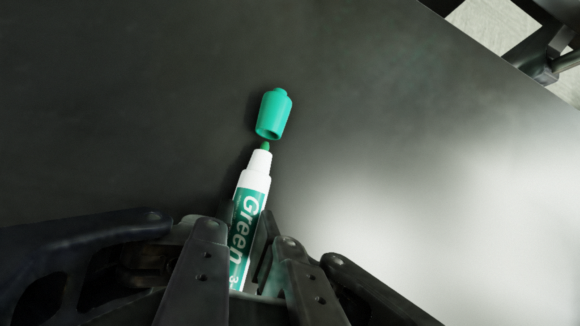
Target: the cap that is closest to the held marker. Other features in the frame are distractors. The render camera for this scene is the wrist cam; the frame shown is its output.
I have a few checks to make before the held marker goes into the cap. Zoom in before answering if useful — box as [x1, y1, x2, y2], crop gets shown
[220, 90, 320, 190]
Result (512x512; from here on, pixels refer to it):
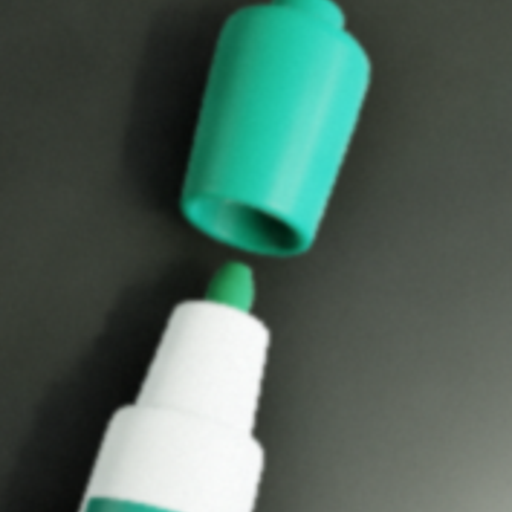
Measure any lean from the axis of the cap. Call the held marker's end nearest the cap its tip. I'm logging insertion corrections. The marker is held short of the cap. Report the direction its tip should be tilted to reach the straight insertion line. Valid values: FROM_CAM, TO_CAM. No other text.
TO_CAM
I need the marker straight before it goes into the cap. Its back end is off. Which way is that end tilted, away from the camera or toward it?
Toward the camera.
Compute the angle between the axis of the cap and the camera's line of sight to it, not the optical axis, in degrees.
70
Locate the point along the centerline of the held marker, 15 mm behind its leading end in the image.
(203, 384)
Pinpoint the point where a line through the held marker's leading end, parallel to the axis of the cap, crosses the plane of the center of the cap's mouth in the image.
(247, 235)
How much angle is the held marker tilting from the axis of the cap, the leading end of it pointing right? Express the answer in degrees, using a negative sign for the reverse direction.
-1
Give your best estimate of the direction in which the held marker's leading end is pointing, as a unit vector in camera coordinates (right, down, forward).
[0.22, -0.91, 0.34]
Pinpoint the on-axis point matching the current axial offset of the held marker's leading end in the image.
(236, 259)
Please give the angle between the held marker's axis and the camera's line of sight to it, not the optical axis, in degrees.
67
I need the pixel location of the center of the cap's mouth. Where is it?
(245, 227)
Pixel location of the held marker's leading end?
(237, 266)
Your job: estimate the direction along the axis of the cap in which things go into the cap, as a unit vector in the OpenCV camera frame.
[0.25, -0.93, 0.26]
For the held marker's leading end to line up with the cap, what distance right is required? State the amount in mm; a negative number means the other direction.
-0.5
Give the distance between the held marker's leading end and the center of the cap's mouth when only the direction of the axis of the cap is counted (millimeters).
4.1
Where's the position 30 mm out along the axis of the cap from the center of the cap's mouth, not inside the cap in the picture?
(169, 475)
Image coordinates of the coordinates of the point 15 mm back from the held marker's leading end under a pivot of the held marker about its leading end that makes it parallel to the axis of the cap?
(201, 387)
